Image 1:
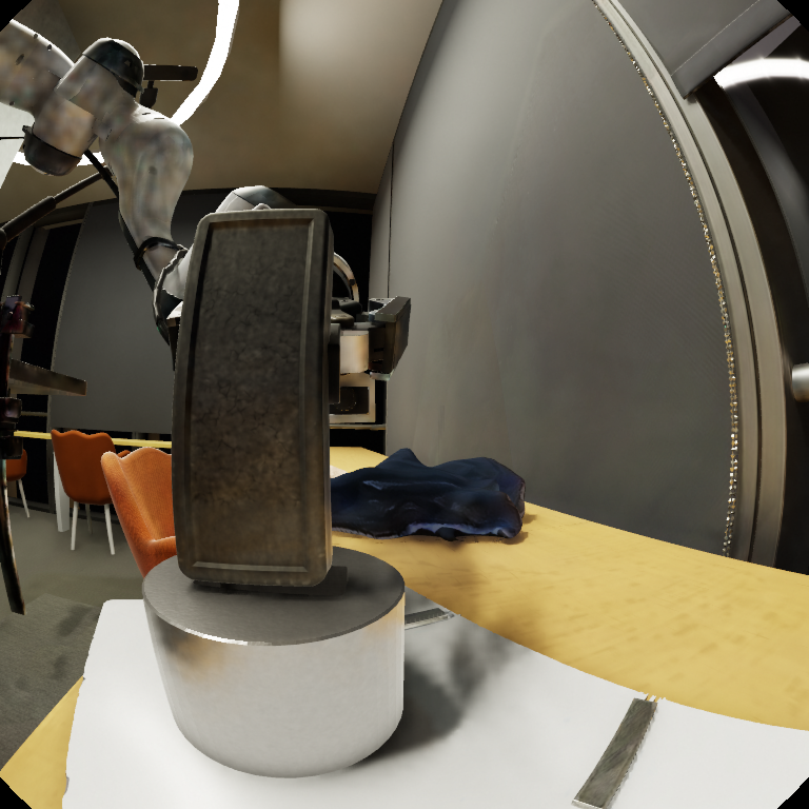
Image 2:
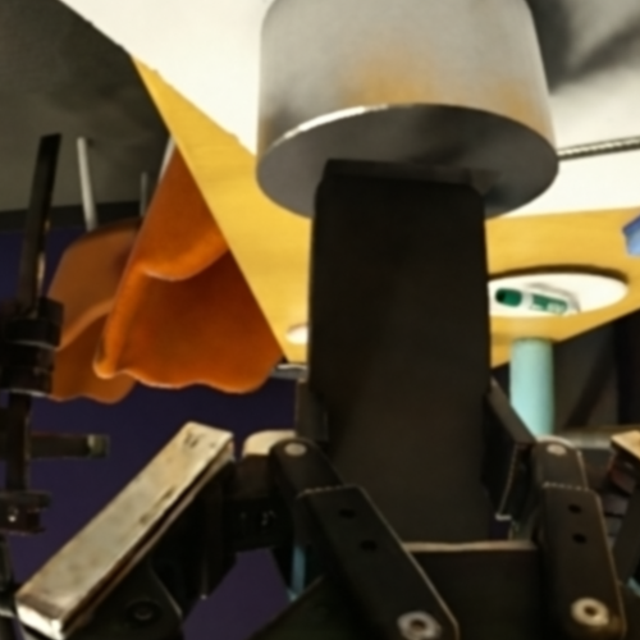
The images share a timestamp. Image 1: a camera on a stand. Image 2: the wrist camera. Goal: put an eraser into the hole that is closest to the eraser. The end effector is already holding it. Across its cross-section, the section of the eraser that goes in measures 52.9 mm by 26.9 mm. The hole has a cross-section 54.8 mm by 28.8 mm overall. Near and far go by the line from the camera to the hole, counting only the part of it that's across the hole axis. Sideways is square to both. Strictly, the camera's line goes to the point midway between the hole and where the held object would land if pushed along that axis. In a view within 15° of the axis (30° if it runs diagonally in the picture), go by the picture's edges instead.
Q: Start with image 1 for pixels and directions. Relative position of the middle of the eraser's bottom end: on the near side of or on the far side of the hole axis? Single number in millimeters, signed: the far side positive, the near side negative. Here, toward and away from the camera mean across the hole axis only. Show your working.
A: Image 1: leading end at (259, 575), hole at (272, 576)
Image 2: leading end at (393, 194), hole at (408, 183)
Let g be the gap along the axis, d the offset away from image 1's camera, and s the offset to the right in image 1
s ≈ -4.8 mm
In image 1 it looks 0.5 mm out along the axis: 0.93 g + 0.37 d + 0.01 s = 0.5
In image 2 it looks 3.4 mm out along the axis: 0.92 g - 0.4 d = 3.4
Solving: g = 2.1 mm, d = -3.7 mm
Final answer: -3.7
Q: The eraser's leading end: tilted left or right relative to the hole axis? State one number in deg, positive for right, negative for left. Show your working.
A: Leading end at (259, 575)
50 mm back along its center line: (252, 432)
If it were straight, that would be at (255, 432)
The difference has a component of 2.4 px left
At about 2.9 px/mm, that's 2.4 / 2.9 = 0.8 mm
Its back end leans asin(0.8 / 50) = 1° that way, so its leading end points right
Final answer: +1
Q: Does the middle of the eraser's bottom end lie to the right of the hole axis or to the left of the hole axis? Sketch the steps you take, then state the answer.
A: Leading end at (259, 575), hole at (272, 576)
Gap along the axis ≈ 2.1 mm
Pushed straight in, it lands at (259, 580)
Its miss has a component of 13.3 px left
Scale that way ≈ 2.77 px/mm
Offset = 13.3 / 2.77 = 4.8 mm
Final answer: Left
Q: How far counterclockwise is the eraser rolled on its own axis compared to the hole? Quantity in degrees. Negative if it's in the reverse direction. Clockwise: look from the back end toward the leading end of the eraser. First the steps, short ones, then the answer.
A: Across its leading end, its midline runs from (198, 571) to (324, 576)
Matched to the hole, that would run from (198, 570) to (324, 577)
So it's rolled about 1° counterclockwise
Final answer: +1
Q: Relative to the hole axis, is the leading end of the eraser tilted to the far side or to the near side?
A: Near side
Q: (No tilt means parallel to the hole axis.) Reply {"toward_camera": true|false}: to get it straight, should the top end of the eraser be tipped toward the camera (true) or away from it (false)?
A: {"toward_camera": true}
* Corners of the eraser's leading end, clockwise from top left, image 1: (184, 582), (210, 561), (326, 565), (322, 590)
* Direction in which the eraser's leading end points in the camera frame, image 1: [0.02, 0.99, -0.11]
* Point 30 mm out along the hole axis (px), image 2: (412, 275)
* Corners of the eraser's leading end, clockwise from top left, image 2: (323, 171), (475, 182), (452, 215), (318, 206)
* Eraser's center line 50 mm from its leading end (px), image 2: (395, 349)
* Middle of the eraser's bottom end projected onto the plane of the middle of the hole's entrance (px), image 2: (393, 188)
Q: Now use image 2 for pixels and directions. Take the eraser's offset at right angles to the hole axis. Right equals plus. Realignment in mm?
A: 4.7 mm
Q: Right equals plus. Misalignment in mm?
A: -4.7 mm
